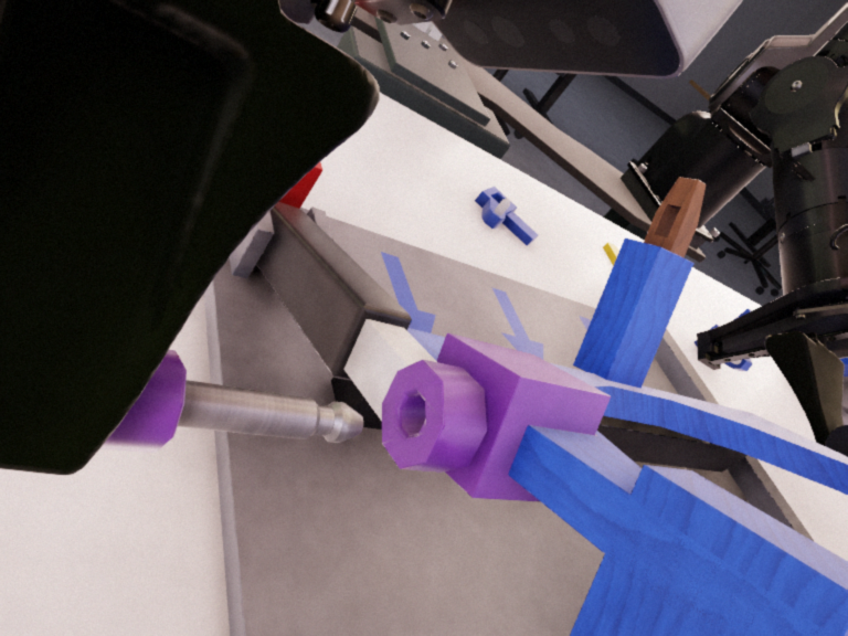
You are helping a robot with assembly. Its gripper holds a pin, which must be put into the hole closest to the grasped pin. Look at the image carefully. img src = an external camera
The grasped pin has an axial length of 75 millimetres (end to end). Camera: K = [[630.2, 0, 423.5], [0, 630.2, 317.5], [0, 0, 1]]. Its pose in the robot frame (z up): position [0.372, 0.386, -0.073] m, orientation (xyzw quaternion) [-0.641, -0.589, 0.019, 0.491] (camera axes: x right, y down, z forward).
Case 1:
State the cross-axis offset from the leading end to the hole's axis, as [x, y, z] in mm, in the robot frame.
[-2.0, 0.0, 3.1]
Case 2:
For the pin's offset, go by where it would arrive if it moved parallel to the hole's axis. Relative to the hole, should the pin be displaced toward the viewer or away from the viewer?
Toward the viewer
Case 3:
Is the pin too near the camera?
No
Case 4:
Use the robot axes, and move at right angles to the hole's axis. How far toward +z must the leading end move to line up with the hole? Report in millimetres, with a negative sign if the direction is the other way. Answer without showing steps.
3.1
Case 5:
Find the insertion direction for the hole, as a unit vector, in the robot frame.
[0.02, 1.00, 0.02]
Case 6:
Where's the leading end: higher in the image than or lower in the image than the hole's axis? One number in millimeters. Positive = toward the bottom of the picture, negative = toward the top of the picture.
3.5
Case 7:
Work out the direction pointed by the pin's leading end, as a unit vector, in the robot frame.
[0.04, 1.00, 0.01]
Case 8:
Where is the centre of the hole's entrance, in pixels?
x=411, y=413
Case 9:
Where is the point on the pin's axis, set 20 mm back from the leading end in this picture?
x=267, y=413
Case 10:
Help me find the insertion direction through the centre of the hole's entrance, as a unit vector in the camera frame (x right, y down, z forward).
[0.79, 0.18, 0.58]
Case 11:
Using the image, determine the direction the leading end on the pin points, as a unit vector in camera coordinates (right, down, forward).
[0.79, 0.20, 0.58]
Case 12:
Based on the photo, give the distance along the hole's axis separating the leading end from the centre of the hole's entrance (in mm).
11.8
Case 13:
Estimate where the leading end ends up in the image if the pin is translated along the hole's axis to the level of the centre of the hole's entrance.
x=405, y=429
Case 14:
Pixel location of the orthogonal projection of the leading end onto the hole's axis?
x=364, y=408
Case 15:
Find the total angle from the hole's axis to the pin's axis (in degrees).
1
